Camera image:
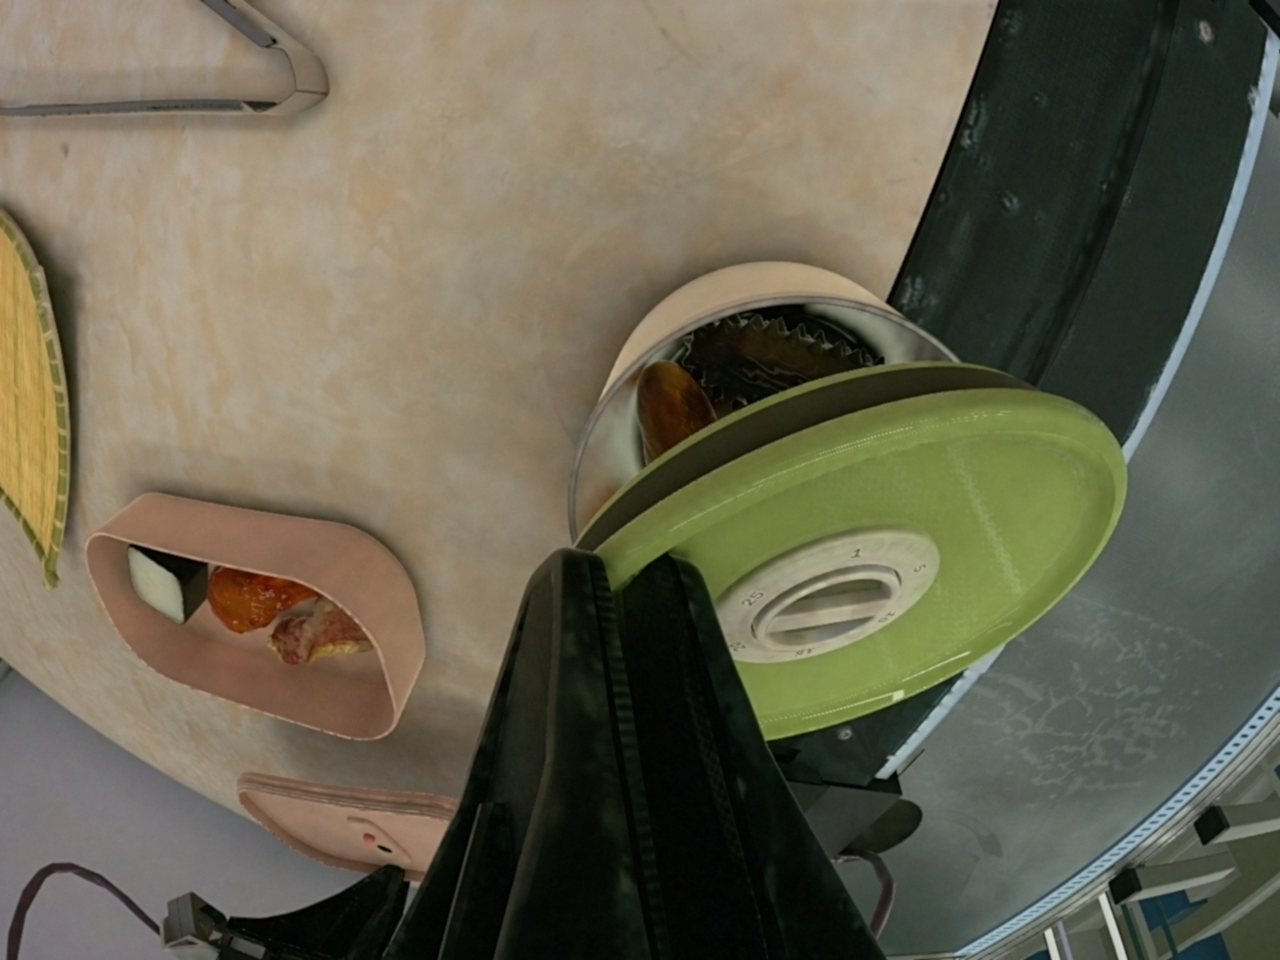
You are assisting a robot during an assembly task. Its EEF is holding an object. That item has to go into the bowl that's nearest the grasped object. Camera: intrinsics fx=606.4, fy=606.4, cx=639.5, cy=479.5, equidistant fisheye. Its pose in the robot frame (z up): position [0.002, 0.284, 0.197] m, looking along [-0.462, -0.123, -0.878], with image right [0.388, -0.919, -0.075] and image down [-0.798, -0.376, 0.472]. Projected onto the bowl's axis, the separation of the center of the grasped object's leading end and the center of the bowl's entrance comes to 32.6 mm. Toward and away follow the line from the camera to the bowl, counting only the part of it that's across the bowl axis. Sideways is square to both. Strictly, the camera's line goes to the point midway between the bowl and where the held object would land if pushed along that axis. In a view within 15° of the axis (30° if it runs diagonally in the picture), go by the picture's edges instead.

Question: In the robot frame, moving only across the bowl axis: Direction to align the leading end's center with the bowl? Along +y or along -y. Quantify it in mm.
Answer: 2.5 mm -y
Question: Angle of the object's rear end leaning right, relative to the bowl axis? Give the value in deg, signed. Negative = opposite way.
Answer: 4
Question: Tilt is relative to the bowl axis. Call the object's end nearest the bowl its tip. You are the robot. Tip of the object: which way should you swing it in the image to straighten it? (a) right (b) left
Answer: a
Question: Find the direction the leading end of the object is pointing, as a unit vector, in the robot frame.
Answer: [0.24, 0.34, -0.91]
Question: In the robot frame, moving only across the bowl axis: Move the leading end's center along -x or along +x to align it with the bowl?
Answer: -x
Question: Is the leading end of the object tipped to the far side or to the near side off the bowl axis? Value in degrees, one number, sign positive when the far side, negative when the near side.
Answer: -24
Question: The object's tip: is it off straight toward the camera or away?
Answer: Toward, by 24°.
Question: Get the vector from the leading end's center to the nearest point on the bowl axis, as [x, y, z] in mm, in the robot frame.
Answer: [-9.1, -2.5, 0.0]
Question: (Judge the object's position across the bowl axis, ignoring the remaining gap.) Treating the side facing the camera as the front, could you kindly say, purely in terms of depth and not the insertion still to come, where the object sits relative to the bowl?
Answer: In front of it
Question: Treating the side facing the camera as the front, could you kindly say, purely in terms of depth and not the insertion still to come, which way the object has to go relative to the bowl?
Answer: Toward the back
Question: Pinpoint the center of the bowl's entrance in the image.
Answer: (794, 524)
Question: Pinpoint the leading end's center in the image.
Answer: (829, 573)
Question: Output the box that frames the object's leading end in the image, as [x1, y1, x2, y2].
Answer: [557, 360, 1061, 684]
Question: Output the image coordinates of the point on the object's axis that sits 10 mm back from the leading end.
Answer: (845, 616)
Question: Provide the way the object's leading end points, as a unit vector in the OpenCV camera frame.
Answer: [-0.15, -0.75, 0.64]
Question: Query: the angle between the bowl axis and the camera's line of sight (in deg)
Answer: 34
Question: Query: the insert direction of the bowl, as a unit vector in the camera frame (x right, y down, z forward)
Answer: [0.08, -0.47, 0.88]
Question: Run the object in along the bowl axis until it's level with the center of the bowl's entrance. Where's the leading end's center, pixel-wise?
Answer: (804, 492)
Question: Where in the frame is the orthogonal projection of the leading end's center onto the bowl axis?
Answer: (816, 609)
